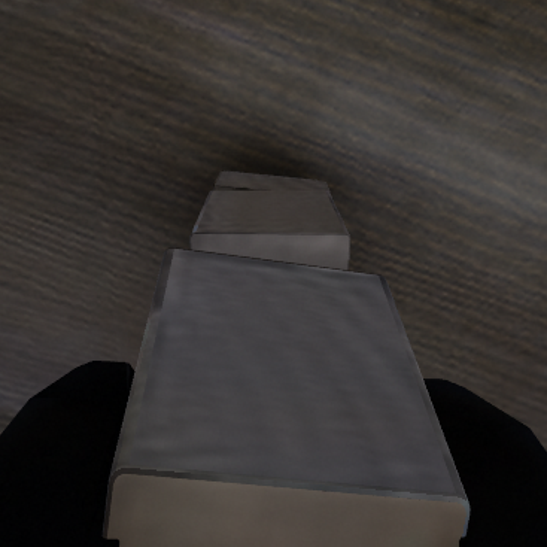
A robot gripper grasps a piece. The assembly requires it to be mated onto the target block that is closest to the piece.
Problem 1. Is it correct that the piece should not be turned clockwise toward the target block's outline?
Yes
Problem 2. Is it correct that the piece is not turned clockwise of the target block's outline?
No
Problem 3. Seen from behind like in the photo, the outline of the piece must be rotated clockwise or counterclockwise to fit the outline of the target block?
counterclockwise
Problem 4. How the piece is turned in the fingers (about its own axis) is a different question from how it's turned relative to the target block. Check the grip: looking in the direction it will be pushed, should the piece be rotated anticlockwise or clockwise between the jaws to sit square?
It should be rotated anticlockwise between the jaws.
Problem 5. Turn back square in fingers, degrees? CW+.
-4°
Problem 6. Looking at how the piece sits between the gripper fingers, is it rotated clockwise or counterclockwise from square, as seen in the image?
Clockwise
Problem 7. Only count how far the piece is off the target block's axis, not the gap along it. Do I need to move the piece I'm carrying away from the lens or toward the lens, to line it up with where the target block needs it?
I need to move it away from the lens.
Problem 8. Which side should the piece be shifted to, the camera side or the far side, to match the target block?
The far side, 6.3 mm.
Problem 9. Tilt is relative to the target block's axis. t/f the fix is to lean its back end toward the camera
true
